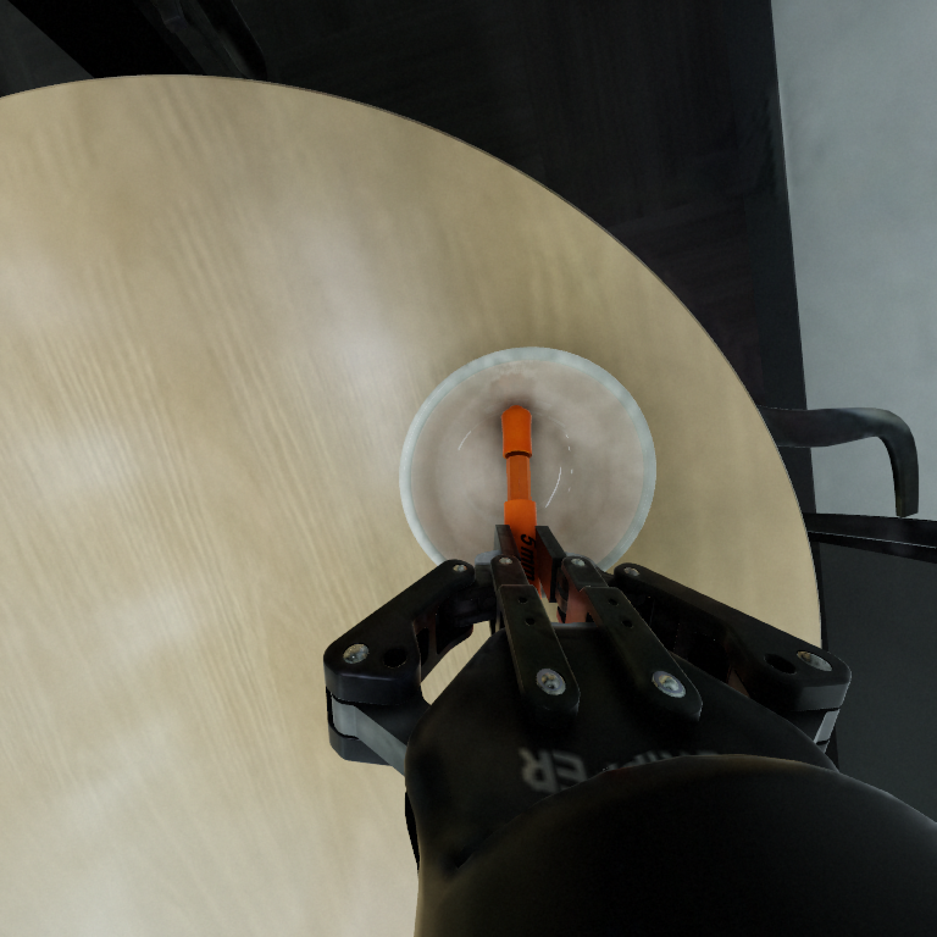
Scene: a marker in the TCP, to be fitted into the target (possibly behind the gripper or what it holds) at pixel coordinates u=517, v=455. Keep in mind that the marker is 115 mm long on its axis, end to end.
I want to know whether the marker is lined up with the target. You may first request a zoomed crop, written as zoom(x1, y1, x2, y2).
zoom(460, 410, 590, 540)
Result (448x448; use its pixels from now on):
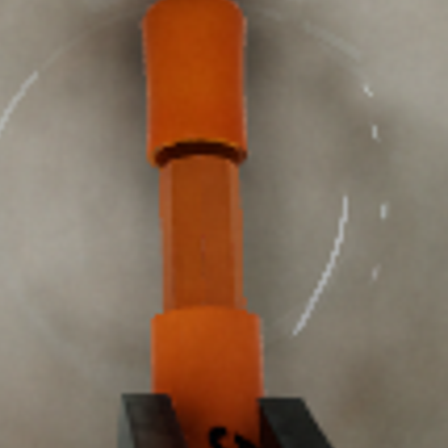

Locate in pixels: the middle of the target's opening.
[197, 157]

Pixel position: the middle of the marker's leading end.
[199, 170]

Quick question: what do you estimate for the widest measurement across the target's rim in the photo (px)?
86 px

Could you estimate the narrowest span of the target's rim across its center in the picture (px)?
33 px

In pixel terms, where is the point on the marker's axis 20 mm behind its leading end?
[203, 280]

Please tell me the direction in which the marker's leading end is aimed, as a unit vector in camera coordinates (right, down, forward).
[0.03, -0.93, 0.36]

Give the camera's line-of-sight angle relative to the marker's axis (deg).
67°

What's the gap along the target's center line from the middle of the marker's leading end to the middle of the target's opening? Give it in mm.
2 mm

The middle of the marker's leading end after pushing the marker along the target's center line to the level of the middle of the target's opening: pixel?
[198, 157]

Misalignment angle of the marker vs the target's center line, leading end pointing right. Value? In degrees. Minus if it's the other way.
0
